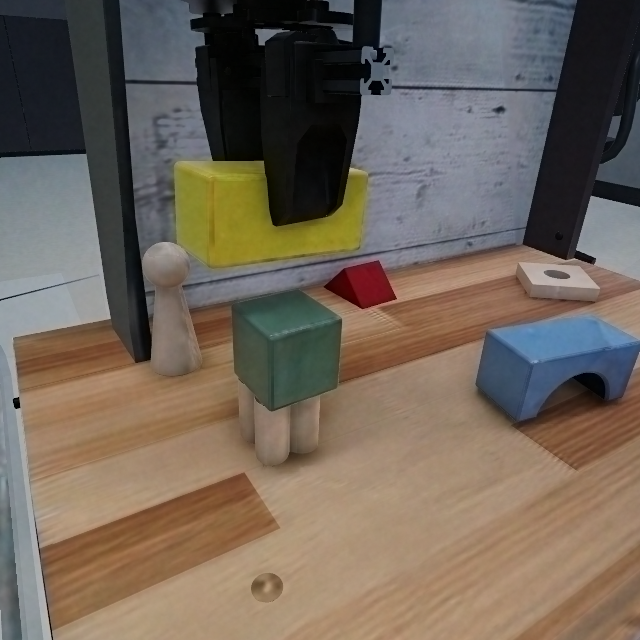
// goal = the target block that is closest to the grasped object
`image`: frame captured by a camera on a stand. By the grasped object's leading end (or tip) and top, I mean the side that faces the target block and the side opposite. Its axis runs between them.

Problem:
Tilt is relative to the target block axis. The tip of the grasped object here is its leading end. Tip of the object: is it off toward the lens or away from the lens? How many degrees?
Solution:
Toward the lens, 2°
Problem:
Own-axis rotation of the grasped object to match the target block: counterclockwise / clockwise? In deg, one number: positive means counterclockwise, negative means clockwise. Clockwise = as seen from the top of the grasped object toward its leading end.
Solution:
-1
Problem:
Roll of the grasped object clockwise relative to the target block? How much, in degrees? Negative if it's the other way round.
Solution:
-1
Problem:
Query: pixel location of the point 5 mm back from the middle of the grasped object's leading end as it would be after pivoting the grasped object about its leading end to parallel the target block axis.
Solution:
[271, 235]
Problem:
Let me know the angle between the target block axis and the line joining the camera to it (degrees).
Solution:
65 deg
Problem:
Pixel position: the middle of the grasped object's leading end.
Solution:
[271, 248]
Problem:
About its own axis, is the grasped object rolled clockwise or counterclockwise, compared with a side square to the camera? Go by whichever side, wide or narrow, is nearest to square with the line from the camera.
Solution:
Counterclockwise
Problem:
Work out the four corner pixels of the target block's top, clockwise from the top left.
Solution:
[229, 302], [299, 286], [344, 317], [268, 337]
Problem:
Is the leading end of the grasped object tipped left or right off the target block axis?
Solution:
Left
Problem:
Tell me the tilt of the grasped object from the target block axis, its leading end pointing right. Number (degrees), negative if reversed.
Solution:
-2
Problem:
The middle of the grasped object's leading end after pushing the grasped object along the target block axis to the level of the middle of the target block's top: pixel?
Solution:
[272, 287]
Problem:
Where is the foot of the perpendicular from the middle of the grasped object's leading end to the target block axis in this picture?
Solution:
[286, 268]
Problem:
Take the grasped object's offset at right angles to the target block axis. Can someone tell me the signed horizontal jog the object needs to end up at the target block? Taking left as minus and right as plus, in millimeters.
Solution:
+5 mm
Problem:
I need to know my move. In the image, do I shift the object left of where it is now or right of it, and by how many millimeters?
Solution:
Right of it, 5 mm
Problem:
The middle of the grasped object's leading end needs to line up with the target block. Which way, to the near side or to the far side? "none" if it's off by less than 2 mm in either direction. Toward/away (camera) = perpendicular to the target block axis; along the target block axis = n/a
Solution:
Near side
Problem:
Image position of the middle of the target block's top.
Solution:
[285, 309]
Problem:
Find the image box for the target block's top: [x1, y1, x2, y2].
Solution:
[229, 286, 344, 337]
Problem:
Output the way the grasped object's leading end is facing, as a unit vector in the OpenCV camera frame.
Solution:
[-0.08, 0.91, 0.41]
